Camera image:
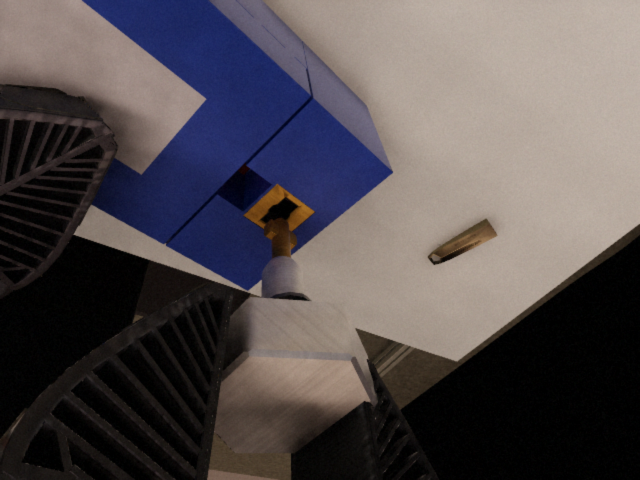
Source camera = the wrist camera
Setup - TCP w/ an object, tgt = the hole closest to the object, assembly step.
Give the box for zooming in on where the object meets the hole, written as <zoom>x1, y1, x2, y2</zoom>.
<zoom>200, 140, 370, 310</zoom>
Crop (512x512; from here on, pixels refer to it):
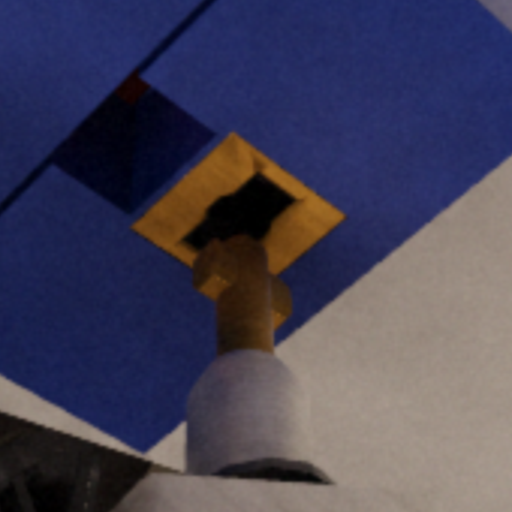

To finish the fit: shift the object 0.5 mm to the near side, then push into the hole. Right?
No. Tilt the object's back end 5.2° to the far side, pivoting on its leading end. Then make that move, and slide it straight in.

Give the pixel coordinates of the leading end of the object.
[240, 243]

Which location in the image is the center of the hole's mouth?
[239, 222]

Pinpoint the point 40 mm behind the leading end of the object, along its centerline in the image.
[251, 488]

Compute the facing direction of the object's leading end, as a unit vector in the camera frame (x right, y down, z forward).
[-0.10, -0.59, 0.80]
